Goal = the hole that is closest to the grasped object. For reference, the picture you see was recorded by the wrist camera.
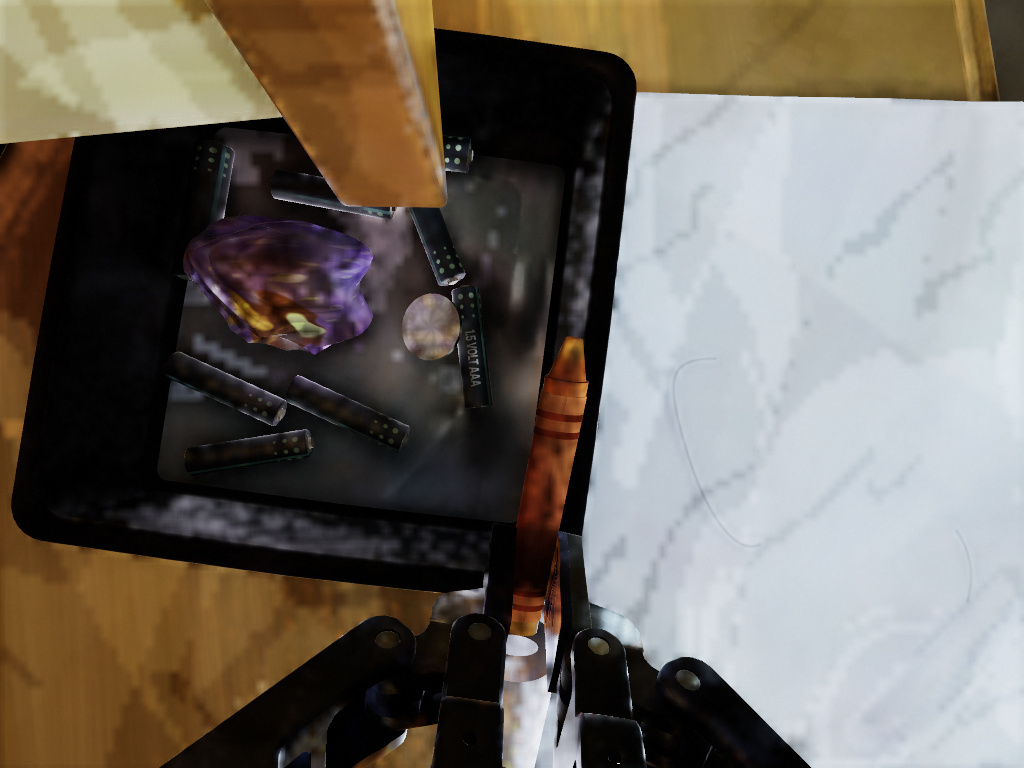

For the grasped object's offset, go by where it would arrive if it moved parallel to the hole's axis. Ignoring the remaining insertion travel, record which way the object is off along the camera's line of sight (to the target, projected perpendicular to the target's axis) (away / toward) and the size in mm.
Away, 3.2 mm
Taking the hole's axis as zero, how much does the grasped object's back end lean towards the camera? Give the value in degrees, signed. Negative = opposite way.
-6
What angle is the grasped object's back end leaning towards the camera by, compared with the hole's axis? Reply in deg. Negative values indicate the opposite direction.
-6
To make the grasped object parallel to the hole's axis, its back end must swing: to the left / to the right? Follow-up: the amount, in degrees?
0°
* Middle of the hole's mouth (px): (514, 645)
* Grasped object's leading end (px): (517, 630)
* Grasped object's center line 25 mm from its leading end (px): (531, 557)
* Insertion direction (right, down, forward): [-0.14, 0.89, 0.44]
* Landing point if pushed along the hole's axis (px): (516, 636)
